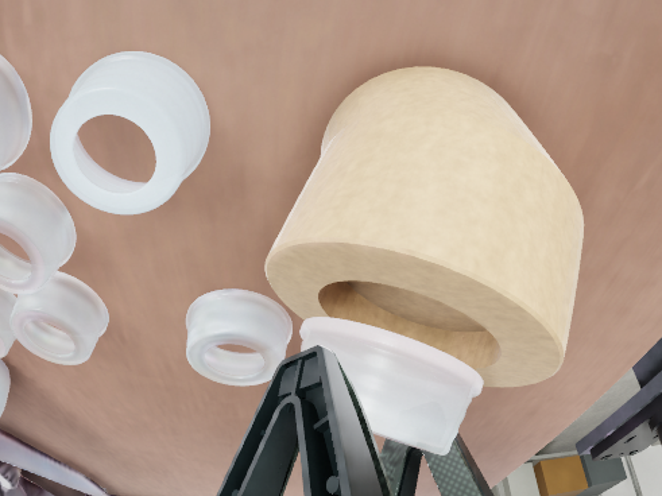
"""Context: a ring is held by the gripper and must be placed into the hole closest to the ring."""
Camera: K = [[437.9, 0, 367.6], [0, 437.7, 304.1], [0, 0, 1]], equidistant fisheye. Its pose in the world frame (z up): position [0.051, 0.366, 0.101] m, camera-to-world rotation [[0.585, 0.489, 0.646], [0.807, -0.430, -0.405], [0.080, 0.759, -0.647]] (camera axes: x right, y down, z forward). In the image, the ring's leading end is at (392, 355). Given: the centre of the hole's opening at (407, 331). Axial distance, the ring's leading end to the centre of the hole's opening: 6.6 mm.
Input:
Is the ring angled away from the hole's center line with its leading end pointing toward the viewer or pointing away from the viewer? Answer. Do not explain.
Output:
toward
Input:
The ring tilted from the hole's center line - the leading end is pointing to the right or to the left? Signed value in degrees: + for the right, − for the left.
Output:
-1
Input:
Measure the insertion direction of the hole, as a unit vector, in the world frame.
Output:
[0.00, 0.51, -0.86]
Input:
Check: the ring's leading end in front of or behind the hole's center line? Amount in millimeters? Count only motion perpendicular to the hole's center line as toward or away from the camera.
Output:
1 mm behind
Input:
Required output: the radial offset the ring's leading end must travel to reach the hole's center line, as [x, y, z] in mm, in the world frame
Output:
[0.0, 1.6, 1.0]
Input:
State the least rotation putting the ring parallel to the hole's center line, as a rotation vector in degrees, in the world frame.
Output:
[-2, -3, -2]
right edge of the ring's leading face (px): (480, 385)
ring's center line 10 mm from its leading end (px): (378, 395)
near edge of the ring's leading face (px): (399, 333)
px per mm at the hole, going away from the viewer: 1.4
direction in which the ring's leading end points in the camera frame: [0.33, -0.90, 0.28]
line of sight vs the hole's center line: 71°
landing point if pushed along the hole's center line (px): (401, 330)
